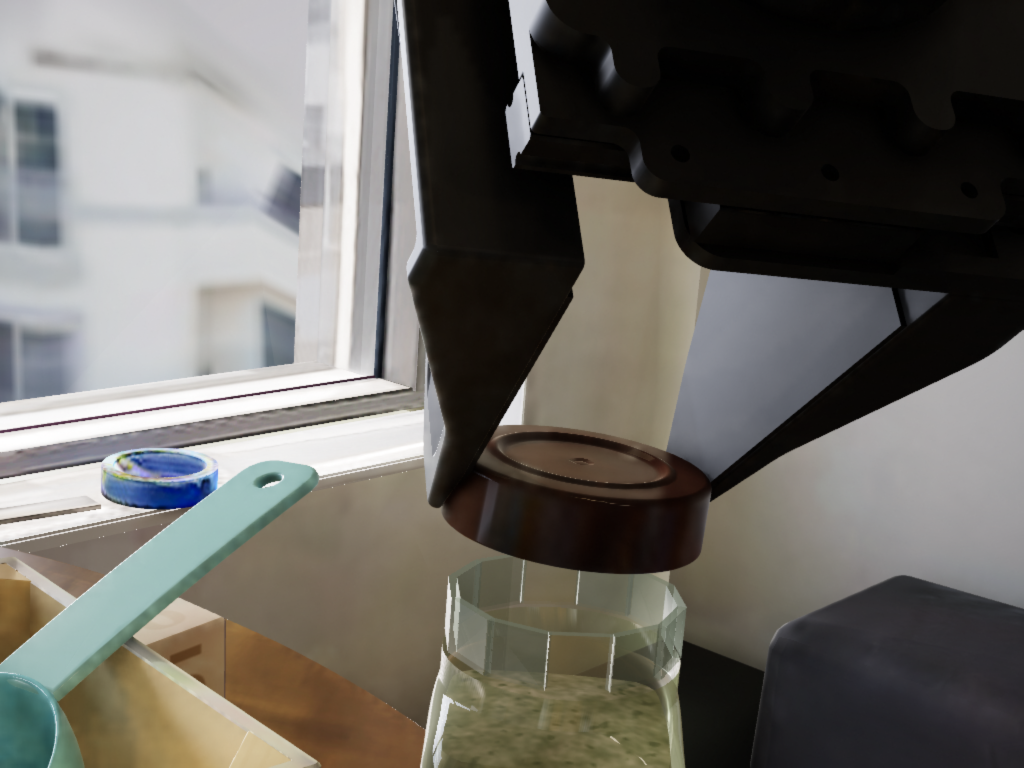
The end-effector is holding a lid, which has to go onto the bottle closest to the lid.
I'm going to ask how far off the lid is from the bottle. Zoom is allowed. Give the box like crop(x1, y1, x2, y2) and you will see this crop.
crop(400, 318, 850, 768)
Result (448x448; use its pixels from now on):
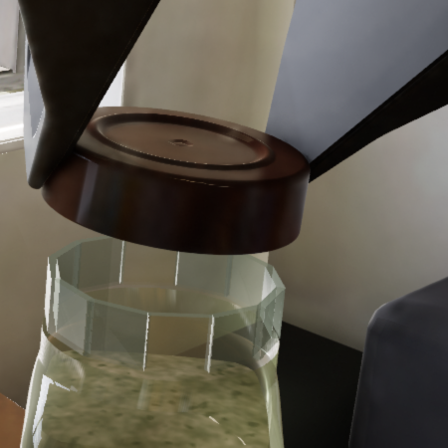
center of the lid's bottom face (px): (169, 208)
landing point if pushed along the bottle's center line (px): (166, 244)
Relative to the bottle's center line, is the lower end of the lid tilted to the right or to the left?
left
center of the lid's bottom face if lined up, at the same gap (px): (168, 233)
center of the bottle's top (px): (165, 272)
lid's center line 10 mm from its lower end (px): (178, 152)
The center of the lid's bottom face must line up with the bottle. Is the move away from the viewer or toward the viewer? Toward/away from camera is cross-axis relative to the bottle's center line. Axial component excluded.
toward
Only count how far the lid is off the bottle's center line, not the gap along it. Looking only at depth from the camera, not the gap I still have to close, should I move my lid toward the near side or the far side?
Toward the near side.
